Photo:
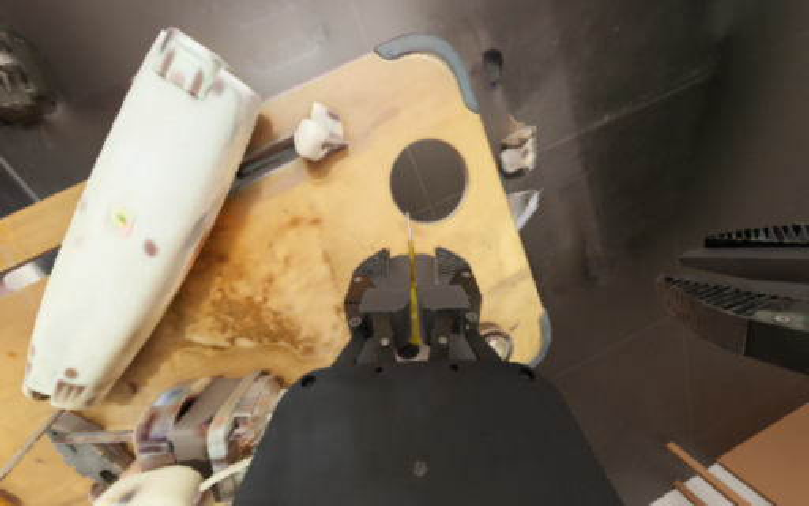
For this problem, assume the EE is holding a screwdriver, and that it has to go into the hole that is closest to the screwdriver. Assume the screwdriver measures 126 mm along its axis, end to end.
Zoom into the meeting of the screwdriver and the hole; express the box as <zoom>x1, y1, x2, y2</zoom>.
<zoom>340, 240, 500, 400</zoom>
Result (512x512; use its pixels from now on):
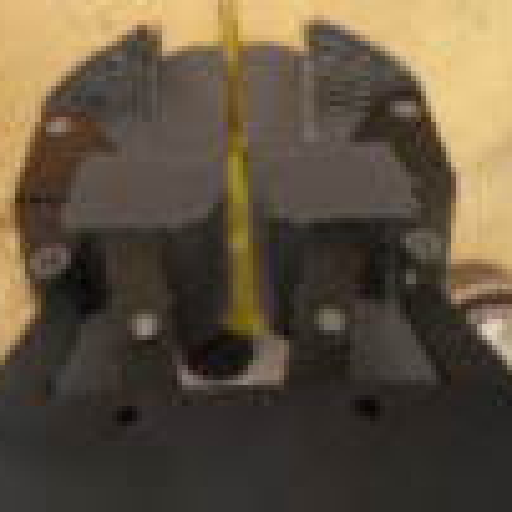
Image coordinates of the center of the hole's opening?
[217, 349]
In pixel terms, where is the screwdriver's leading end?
[246, 313]
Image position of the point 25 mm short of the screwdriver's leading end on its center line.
[243, 248]
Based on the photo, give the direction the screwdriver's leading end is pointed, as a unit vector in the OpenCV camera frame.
[0.07, 0.91, 0.41]
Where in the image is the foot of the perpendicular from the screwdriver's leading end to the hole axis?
[217, 345]
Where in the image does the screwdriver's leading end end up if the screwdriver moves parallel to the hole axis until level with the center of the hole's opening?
[247, 318]
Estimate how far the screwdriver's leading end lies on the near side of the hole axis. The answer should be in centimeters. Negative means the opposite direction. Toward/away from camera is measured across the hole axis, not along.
-1.0
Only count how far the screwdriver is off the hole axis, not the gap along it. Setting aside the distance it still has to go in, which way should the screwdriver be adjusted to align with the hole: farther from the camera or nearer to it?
Nearer
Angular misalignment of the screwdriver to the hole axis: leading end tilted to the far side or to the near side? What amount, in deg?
Near side, 7°
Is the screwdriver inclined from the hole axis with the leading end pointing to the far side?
No
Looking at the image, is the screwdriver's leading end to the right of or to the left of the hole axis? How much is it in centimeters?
Right, 1.0 cm
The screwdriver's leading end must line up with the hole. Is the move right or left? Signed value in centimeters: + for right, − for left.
-1.0
